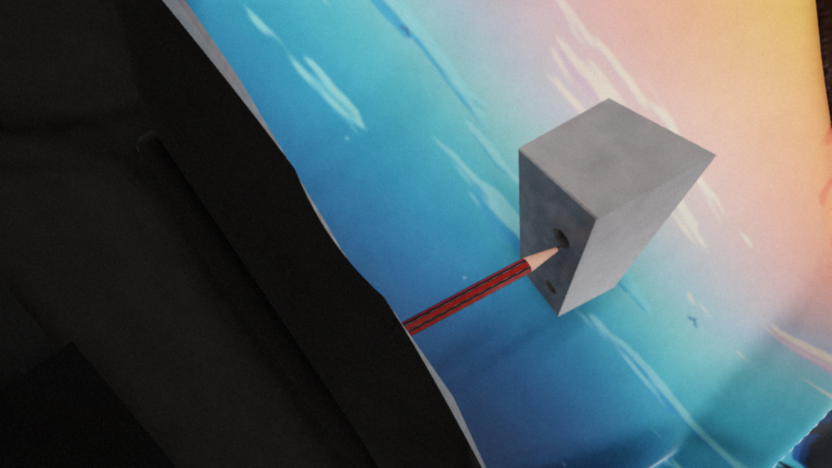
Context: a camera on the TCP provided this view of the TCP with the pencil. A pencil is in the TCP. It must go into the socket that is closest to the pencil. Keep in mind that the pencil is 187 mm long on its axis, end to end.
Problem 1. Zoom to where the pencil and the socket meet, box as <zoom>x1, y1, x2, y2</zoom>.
<zoom>510, 190, 620, 300</zoom>
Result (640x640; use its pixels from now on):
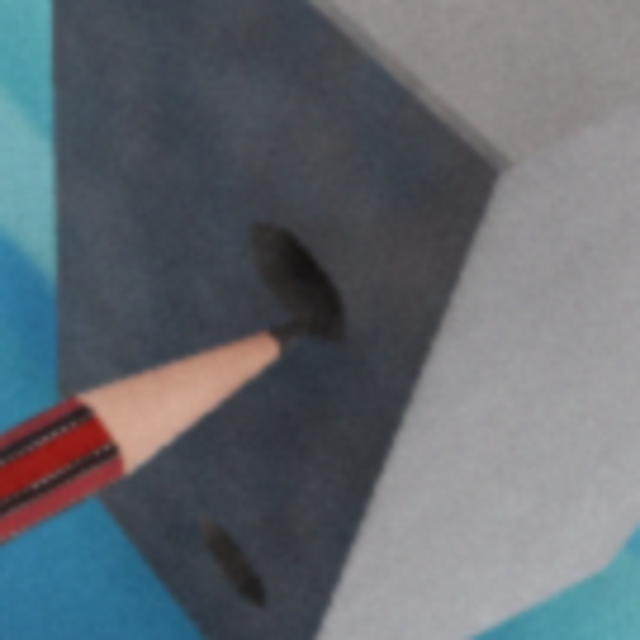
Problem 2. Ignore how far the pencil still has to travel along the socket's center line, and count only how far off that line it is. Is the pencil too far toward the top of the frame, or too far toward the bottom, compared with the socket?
Too far toward the bottom
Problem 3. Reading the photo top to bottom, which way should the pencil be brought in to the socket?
Toward the top
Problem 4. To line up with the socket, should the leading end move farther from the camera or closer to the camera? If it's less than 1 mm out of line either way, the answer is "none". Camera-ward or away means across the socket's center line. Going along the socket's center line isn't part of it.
farther
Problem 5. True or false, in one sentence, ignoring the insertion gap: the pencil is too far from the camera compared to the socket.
False, it is not too far from the camera.
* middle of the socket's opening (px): (296, 282)
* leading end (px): (320, 317)
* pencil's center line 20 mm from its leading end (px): (85, 443)
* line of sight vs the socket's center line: 68°
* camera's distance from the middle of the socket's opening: 14.0 cm
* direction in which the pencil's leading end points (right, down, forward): [0.88, -0.48, -0.03]
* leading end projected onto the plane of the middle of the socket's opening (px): (332, 311)
